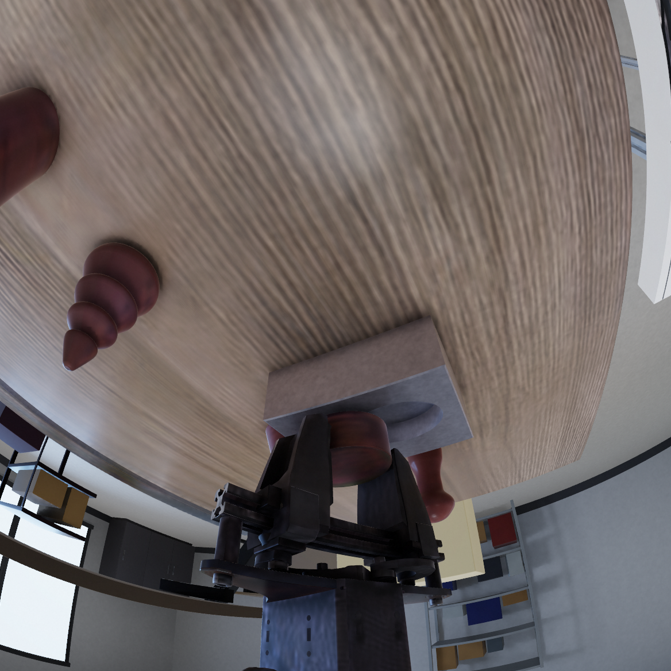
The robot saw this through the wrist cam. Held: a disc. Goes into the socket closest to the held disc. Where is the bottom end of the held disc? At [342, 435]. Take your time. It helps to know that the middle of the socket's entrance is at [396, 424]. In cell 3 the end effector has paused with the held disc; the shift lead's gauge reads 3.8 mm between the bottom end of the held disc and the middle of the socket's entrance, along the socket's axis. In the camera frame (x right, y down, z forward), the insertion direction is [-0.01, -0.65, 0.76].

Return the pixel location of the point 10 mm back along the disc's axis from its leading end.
[342, 453]

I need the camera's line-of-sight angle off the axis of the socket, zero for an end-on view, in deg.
61°

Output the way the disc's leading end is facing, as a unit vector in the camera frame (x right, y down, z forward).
[-0.02, -0.55, 0.84]

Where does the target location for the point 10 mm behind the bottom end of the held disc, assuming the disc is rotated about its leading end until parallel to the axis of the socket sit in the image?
[342, 454]

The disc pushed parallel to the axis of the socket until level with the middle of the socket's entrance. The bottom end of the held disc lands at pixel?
[341, 427]

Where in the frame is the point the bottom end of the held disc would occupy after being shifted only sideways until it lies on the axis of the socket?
[397, 431]

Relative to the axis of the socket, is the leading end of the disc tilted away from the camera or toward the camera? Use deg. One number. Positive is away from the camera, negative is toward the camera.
8

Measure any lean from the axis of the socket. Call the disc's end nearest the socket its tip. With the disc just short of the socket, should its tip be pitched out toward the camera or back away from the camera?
Out toward the camera
